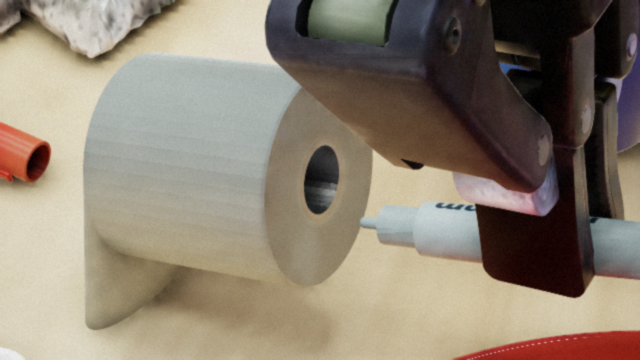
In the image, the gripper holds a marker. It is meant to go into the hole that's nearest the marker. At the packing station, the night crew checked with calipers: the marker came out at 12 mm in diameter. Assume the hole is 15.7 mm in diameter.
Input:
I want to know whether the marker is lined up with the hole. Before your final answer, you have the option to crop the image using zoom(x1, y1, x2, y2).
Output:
zoom(280, 50, 590, 360)
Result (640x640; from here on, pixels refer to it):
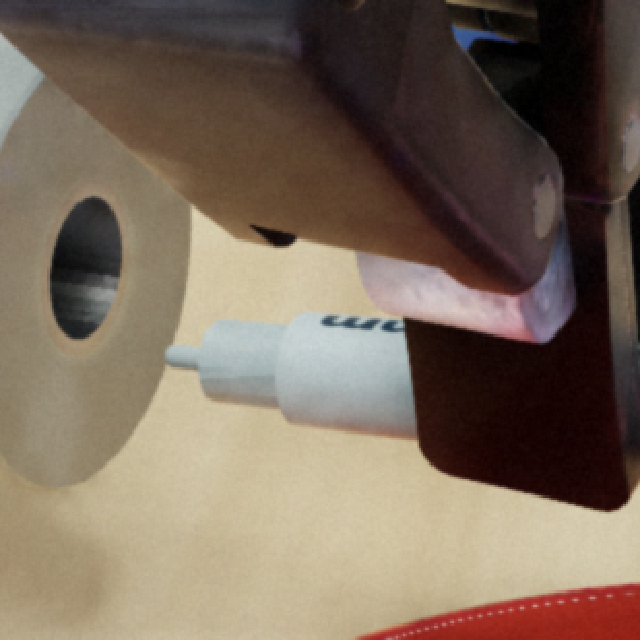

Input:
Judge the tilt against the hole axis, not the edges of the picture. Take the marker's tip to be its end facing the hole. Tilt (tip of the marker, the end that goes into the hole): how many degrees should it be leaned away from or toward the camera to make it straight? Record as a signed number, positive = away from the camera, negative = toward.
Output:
-4°

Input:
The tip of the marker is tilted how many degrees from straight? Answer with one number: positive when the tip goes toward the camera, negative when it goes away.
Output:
-4°

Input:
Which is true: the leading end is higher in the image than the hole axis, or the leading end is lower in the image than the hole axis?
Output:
Lower

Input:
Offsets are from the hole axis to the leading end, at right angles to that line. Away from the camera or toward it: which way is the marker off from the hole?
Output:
toward

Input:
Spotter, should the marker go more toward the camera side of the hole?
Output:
No

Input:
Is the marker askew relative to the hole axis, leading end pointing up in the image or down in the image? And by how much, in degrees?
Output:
Down, 3°

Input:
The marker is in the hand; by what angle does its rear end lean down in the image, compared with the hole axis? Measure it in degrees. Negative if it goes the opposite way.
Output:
-3

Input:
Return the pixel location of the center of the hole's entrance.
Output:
(86, 268)

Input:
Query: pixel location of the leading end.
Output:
(166, 355)

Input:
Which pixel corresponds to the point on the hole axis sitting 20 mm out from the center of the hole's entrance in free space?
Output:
(249, 292)

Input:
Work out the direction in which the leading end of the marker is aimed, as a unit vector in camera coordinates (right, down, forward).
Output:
[-0.84, -0.07, 0.54]

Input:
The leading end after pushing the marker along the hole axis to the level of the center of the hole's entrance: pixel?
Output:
(59, 338)

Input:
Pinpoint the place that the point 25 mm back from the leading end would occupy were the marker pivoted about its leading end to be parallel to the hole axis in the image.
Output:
(380, 389)

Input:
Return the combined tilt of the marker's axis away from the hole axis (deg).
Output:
5°
